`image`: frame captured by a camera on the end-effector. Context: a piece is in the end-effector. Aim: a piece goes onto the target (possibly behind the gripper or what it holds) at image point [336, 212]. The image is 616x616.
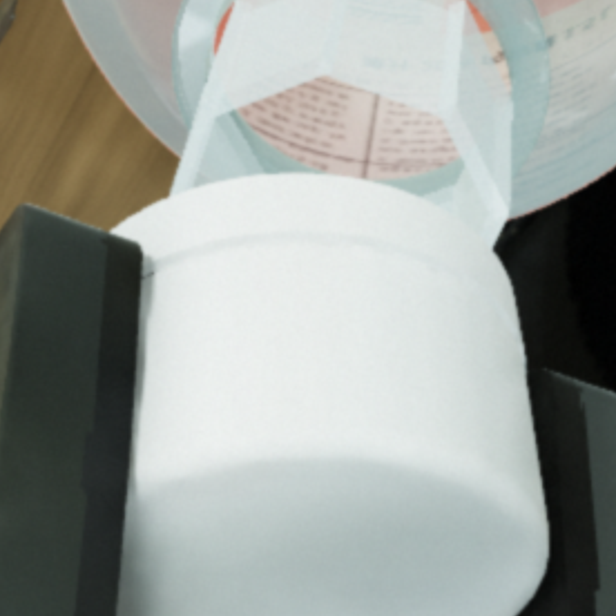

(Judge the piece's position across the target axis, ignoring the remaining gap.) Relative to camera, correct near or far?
Near
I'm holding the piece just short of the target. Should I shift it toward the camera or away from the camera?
I should shift it toward the camera.
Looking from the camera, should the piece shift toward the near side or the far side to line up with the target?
Near side
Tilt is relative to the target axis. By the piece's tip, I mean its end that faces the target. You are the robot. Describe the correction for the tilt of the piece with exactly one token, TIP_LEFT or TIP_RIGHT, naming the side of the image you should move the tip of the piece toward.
TIP_RIGHT
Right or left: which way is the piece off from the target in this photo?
It's off to the left.
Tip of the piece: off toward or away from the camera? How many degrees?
Toward, 10°
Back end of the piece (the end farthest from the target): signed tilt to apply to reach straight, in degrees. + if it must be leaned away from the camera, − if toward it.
-10°
